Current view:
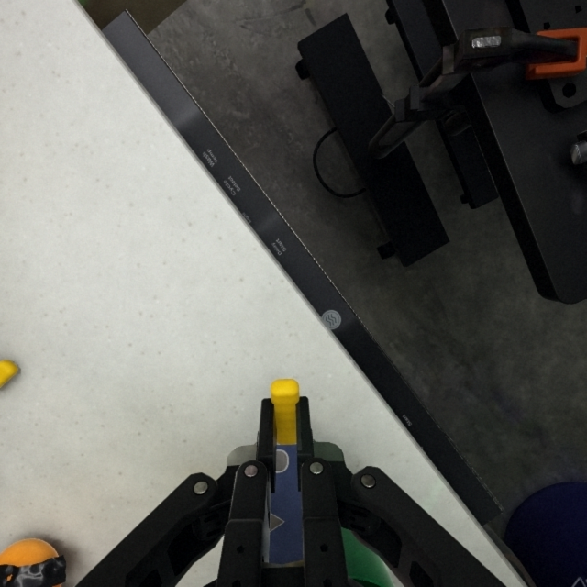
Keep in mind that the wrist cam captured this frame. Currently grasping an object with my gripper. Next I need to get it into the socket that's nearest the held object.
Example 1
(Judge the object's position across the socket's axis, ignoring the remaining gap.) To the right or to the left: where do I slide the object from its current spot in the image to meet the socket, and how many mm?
To the left, 9.1 mm
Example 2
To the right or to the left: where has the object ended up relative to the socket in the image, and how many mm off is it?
To the right, 9.1 mm
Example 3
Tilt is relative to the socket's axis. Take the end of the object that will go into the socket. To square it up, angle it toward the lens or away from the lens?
Away from the lens
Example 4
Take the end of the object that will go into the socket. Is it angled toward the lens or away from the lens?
Toward the lens
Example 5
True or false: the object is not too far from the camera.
True
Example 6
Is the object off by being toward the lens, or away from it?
Toward the lens, 6.6 mm.
